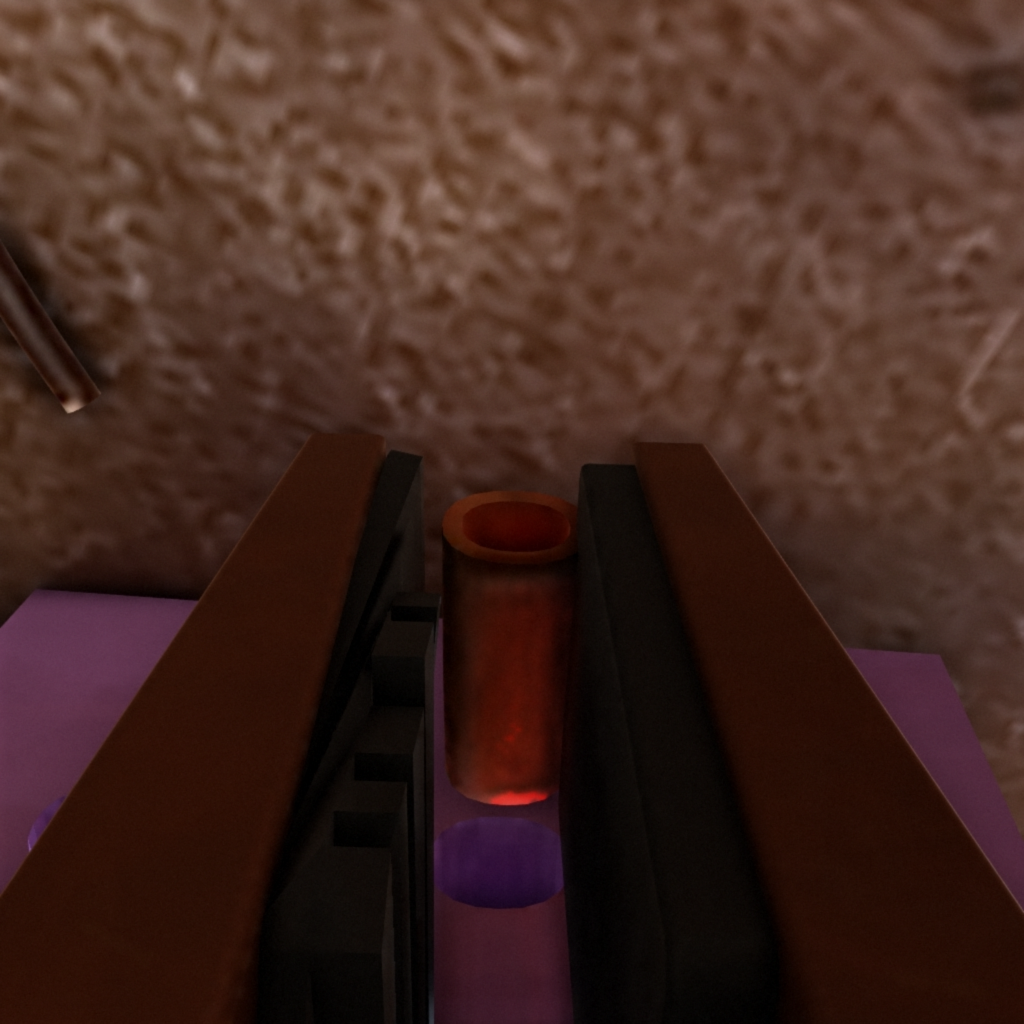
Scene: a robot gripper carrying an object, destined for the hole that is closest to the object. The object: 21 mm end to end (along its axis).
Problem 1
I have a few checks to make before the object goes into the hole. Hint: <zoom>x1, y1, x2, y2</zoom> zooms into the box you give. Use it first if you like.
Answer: <zoom>230, 330, 810, 910</zoom>
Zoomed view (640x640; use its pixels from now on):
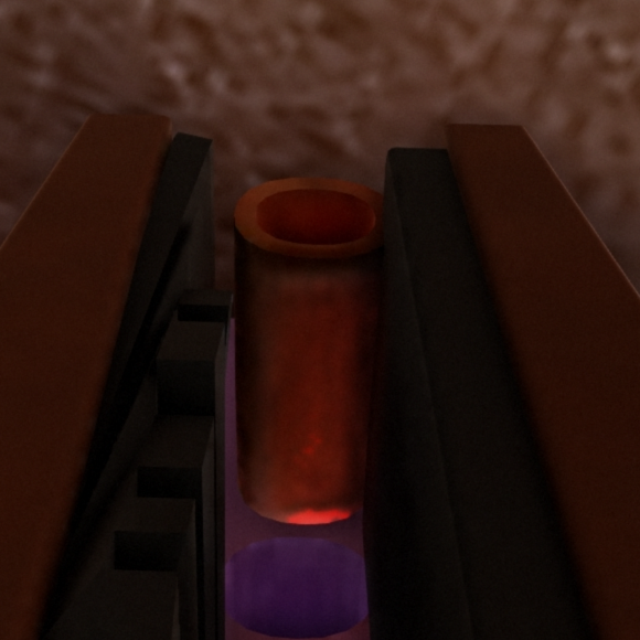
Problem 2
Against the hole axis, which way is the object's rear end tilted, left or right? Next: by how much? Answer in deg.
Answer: 0°
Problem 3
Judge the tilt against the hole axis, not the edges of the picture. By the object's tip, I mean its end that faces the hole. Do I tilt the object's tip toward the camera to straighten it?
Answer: Yes.
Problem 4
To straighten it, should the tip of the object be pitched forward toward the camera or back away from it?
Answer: The tip should be pitched forward toward the camera.
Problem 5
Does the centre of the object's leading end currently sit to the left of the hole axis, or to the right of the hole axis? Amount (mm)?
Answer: Right, 0.3 mm
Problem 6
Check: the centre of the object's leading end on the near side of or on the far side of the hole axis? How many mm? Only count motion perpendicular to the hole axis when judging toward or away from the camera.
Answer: Near side, 0.1 mm
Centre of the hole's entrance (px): [297, 585]
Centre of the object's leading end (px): [304, 479]
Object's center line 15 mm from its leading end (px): [312, 297]
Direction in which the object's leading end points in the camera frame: [-0.03, 0.81, 0.59]
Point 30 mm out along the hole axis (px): [308, 187]
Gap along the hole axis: 9.3 mm
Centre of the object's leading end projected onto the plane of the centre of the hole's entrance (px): [301, 586]
